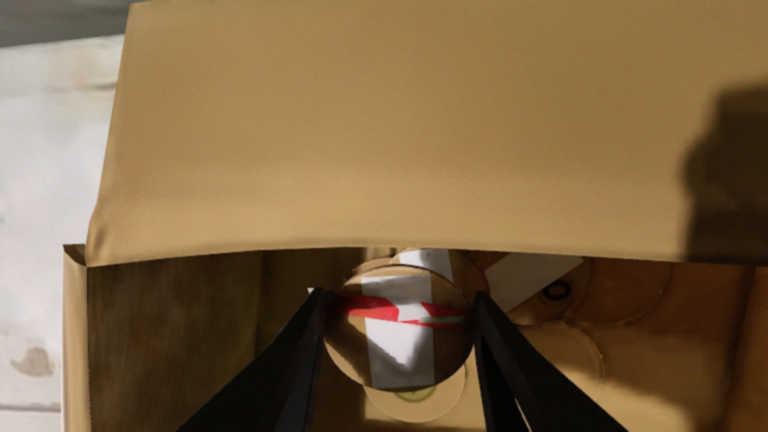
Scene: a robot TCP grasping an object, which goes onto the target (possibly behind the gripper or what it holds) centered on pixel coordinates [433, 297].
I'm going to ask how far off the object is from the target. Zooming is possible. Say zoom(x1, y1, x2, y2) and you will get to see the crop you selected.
zoom(270, 142, 560, 432)
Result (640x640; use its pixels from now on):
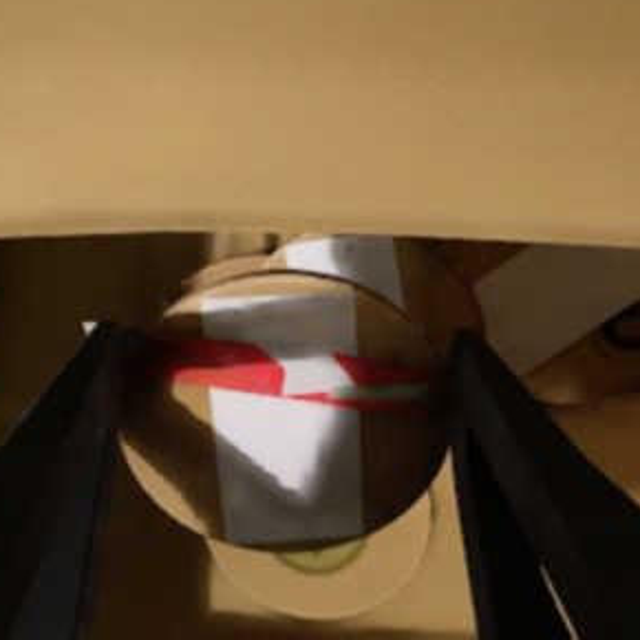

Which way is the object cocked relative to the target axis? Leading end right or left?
Left

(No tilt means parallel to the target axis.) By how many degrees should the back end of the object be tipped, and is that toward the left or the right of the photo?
6°, toward the left.

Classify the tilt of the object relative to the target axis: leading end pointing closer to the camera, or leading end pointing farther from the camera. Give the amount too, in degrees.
13° closer

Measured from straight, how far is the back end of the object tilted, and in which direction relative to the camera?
13°, away from the camera

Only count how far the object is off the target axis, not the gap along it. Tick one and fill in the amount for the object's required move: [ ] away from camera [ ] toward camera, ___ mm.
Away from camera, 2 mm

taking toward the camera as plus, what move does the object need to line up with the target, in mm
-2 mm
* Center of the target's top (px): [359, 343]
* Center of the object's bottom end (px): [284, 417]
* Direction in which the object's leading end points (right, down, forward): [0.03, -0.34, 0.94]
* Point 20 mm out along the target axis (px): [361, 377]
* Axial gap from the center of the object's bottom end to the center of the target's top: 46 mm
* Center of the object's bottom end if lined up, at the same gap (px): [363, 438]
